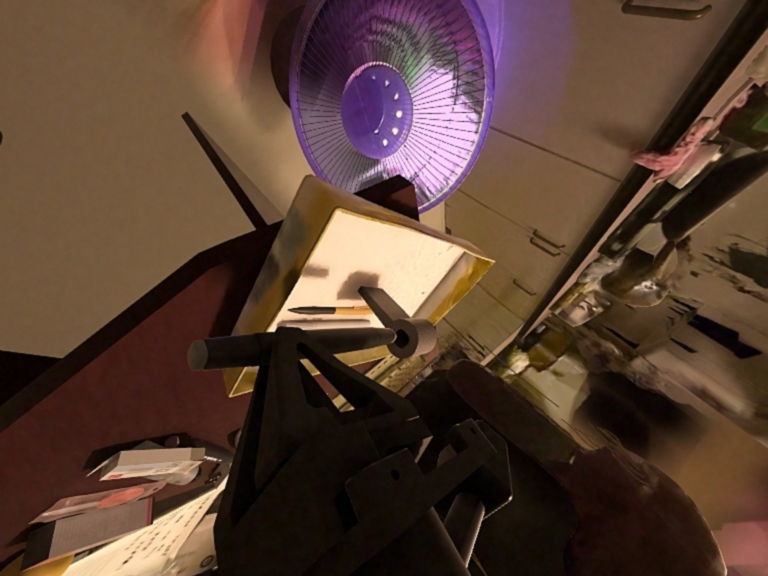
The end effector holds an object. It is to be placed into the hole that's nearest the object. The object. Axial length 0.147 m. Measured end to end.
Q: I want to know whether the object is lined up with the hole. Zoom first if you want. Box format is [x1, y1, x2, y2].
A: [340, 300, 440, 400]
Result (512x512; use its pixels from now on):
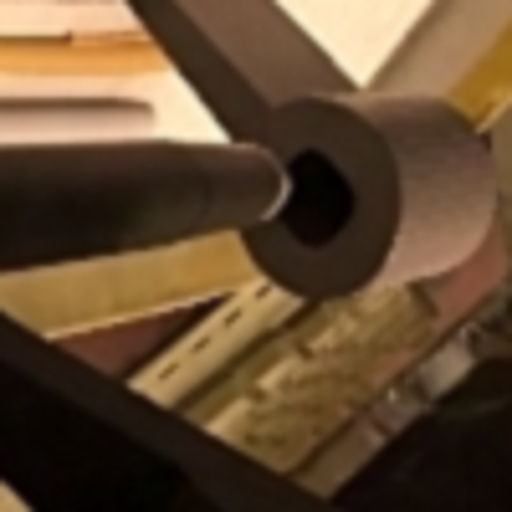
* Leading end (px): [260, 183]
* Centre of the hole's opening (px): [312, 198]
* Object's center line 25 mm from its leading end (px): [169, 192]
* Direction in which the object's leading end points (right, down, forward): [0.59, 0.09, 0.80]
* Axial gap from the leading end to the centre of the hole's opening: 29.9 mm
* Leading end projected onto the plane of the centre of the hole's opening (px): [350, 171]
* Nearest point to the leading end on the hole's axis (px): [220, 213]

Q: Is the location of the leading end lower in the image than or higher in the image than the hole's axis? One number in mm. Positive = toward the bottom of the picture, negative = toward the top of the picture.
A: -4.0

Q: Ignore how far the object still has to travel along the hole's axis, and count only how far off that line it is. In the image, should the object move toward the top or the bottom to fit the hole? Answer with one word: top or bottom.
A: bottom

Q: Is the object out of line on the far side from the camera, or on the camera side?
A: On the camera side, 9.3 mm.

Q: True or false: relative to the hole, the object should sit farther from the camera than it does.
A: True

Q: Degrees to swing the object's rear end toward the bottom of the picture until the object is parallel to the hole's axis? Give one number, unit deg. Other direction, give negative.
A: +1

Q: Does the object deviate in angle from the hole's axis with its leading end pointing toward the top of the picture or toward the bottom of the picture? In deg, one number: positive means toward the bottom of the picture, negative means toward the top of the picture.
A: +1
